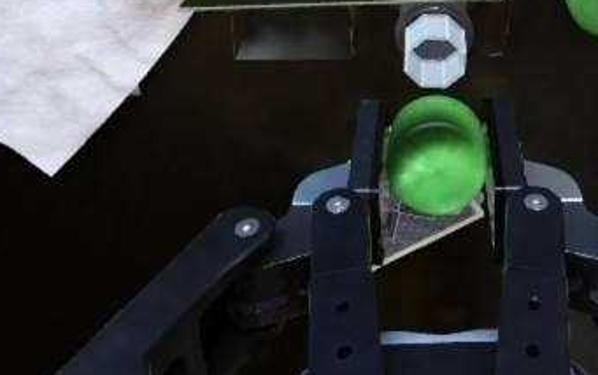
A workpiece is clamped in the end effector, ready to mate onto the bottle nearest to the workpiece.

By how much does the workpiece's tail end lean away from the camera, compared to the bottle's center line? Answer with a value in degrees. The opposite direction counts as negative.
-15.5
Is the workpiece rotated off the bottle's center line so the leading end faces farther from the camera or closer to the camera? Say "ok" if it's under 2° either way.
farther
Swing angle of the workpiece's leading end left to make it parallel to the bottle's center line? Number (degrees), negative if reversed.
0.4
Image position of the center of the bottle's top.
[435, 62]
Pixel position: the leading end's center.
[436, 140]
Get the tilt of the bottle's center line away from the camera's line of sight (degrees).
34.0
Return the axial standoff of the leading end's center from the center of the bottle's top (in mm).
35
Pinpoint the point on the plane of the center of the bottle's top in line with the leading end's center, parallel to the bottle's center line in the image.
[434, 66]
